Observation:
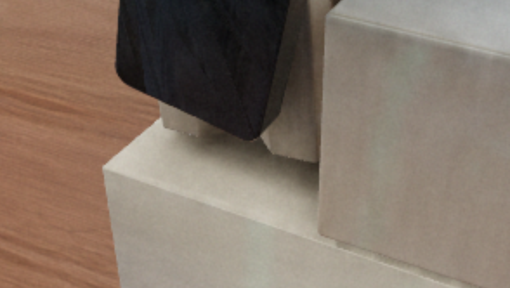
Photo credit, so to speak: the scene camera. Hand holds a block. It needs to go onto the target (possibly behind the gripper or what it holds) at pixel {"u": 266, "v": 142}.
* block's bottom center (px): x=276, y=103
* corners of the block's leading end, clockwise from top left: x=160, y=129, x=245, y=56, x=380, y=80, x=317, y=165
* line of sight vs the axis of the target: 53.1°
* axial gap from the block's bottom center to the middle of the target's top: 2.4 mm
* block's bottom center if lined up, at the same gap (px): x=266, y=128
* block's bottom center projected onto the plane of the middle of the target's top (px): x=276, y=116
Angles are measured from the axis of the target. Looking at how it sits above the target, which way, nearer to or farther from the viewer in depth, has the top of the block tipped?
Away from the viewer
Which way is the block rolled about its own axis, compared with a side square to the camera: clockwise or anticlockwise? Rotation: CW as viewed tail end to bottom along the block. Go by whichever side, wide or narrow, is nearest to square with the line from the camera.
clockwise
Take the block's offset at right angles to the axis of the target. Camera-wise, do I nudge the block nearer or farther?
nearer
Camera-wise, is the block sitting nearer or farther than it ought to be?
farther
